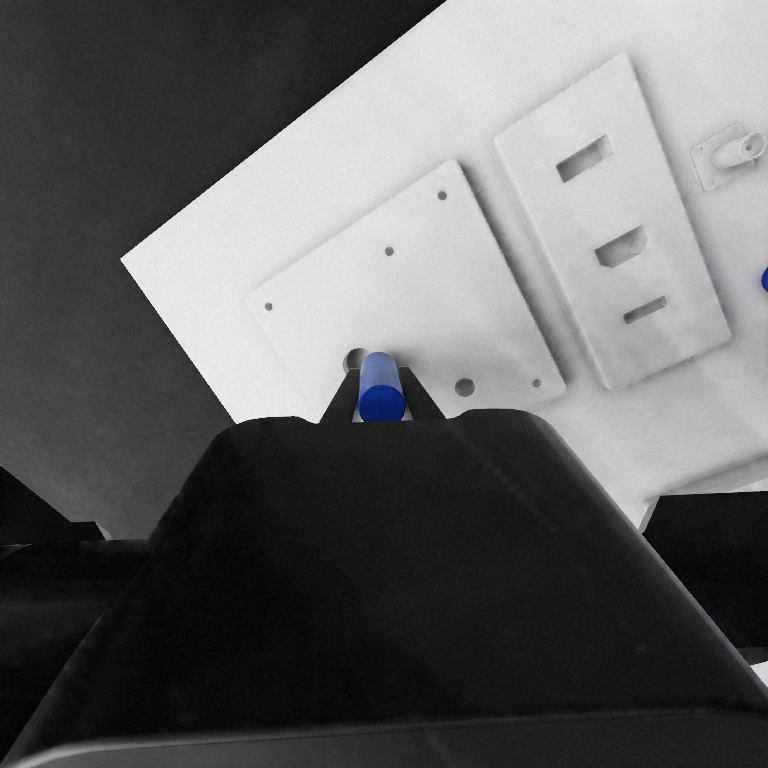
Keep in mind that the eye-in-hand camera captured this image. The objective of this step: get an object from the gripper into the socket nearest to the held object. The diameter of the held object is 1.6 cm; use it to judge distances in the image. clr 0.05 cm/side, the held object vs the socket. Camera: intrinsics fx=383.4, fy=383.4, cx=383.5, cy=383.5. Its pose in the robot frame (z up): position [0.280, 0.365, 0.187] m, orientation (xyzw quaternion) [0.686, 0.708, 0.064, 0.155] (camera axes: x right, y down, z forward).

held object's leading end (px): (378, 368)
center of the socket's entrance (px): (361, 366)
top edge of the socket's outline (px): (360, 348)
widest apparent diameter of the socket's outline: 37 px
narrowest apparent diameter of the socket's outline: 34 px
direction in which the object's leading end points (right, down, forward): [-0.04, -0.31, 0.95]
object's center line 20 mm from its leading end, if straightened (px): (371, 381)
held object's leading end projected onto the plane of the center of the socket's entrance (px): (380, 365)

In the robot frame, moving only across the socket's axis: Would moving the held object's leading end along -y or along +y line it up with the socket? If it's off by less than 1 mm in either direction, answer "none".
-y

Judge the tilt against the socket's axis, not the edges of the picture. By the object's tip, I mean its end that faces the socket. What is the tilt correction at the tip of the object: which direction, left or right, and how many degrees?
Right, 10°

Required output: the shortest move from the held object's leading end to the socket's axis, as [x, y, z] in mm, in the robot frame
[0.5, -9.1, 0.0]

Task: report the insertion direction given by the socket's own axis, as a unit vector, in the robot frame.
[0.00, 0.00, -1.00]

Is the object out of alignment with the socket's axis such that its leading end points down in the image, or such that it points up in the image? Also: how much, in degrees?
0°

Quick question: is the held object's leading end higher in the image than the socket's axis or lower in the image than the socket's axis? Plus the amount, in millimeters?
0 mm
